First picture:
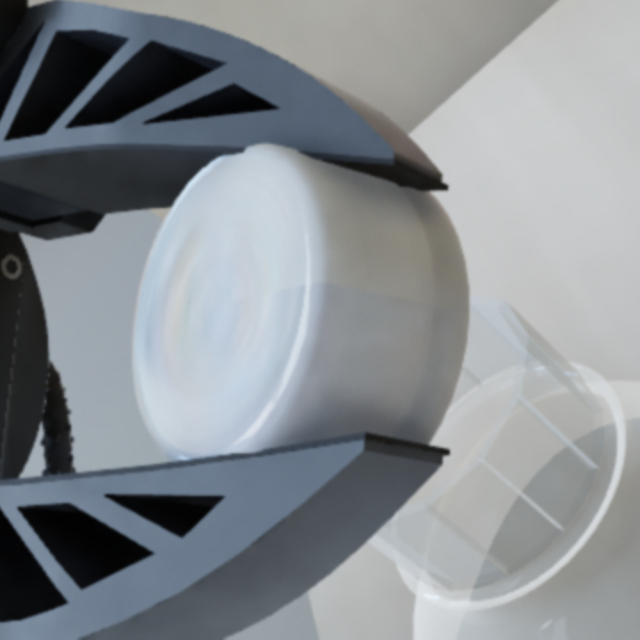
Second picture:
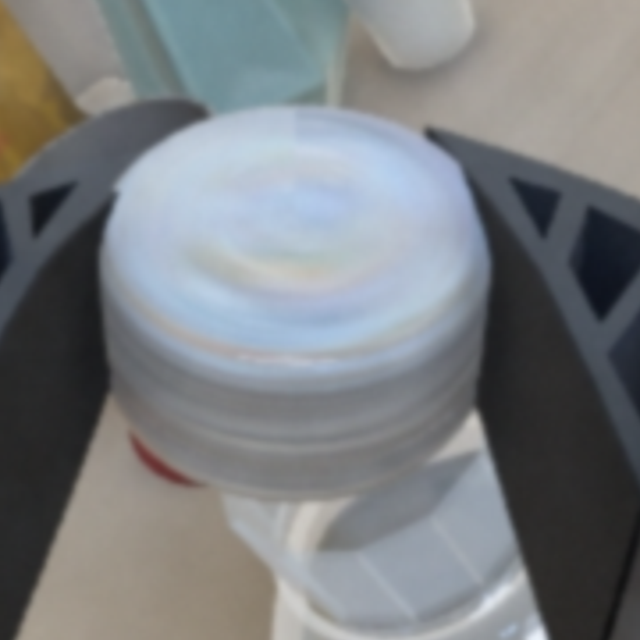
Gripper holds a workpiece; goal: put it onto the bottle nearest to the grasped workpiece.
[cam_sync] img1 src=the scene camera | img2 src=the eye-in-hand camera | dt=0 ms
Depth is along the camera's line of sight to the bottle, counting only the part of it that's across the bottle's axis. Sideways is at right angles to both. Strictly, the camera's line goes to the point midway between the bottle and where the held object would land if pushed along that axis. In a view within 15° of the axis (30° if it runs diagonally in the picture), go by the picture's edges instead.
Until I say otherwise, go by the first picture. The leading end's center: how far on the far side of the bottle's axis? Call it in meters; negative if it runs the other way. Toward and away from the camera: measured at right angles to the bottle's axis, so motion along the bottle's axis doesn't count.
-0.0014
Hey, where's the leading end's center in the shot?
(355, 335)
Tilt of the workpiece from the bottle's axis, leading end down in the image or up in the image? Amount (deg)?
up, 22°
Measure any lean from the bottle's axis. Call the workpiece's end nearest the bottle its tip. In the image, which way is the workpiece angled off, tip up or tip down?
Tip up
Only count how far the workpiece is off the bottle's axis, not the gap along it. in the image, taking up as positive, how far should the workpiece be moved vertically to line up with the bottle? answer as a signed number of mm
-1.5 mm
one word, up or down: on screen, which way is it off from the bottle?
up
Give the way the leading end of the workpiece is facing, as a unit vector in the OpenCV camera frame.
[0.76, 0.20, 0.62]
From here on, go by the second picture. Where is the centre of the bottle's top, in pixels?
(352, 435)
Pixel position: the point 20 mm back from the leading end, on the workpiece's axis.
(296, 220)
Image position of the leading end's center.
(295, 351)
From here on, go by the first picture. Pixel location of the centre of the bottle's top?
(415, 403)
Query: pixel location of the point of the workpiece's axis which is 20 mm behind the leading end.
(220, 306)
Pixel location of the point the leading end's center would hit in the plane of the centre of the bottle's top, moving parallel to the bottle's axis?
(427, 399)
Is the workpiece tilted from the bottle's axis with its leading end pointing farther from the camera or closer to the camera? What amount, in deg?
farther, 12°
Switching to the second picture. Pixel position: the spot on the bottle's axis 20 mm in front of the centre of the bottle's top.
(277, 332)
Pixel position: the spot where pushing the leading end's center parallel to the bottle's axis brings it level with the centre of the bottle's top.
(348, 424)
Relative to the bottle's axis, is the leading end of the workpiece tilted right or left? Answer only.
left
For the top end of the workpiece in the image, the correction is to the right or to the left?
left
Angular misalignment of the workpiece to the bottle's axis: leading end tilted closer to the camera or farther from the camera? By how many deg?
farther, 13°
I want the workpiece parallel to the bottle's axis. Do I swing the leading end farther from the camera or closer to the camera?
closer
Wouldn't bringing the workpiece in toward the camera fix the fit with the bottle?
Yes
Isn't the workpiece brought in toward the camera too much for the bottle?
No
